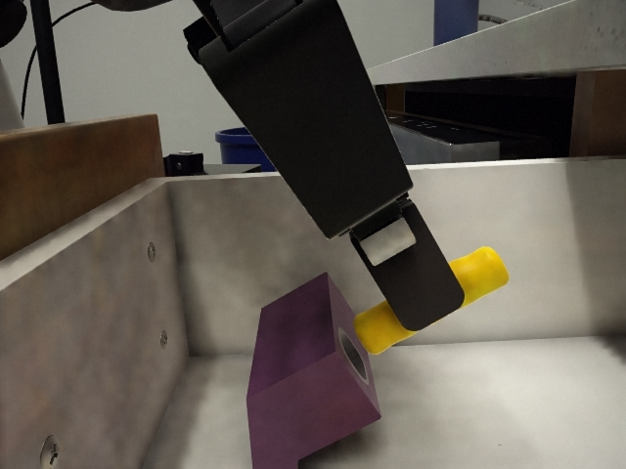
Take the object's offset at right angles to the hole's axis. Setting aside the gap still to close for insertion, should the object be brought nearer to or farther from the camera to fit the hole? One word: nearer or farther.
farther
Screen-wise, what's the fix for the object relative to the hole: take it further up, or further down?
Take it further down on the screen.
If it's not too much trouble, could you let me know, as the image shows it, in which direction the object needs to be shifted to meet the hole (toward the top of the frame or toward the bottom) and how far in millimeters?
Toward the bottom of the frame, 4.0 mm
